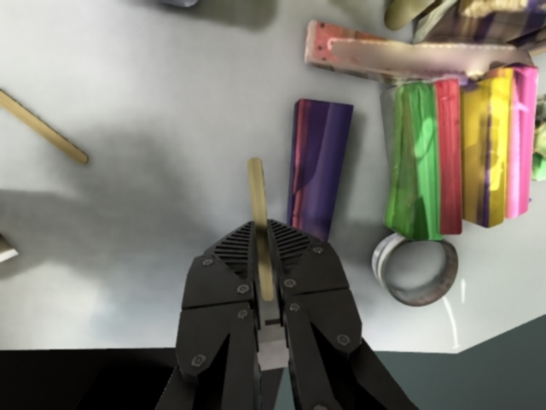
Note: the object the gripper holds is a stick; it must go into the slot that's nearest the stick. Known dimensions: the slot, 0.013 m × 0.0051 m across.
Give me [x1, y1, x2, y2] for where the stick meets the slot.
[200, 240, 300, 340]
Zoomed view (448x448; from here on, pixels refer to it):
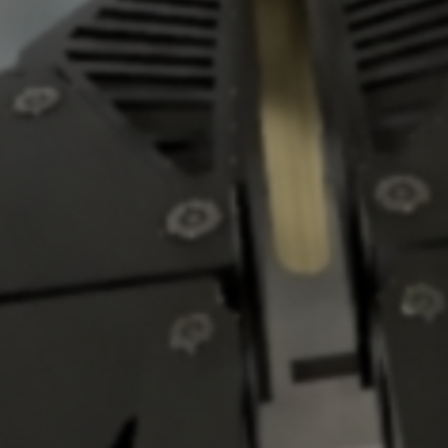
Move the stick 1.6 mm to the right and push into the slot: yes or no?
No. Twist the stick 14° anticlockwise, as seen from its rear end. Then make that move, and guide it straight in.
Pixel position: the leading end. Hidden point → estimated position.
[305, 270]
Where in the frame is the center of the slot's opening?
[325, 367]
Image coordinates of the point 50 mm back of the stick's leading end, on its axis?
[280, 16]
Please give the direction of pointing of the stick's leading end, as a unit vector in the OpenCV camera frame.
[0.07, 0.95, 0.31]
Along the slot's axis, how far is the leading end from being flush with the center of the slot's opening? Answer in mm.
21.7 mm
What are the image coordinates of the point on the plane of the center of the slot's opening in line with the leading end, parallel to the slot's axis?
[316, 366]
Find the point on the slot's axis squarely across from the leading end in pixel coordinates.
[314, 270]
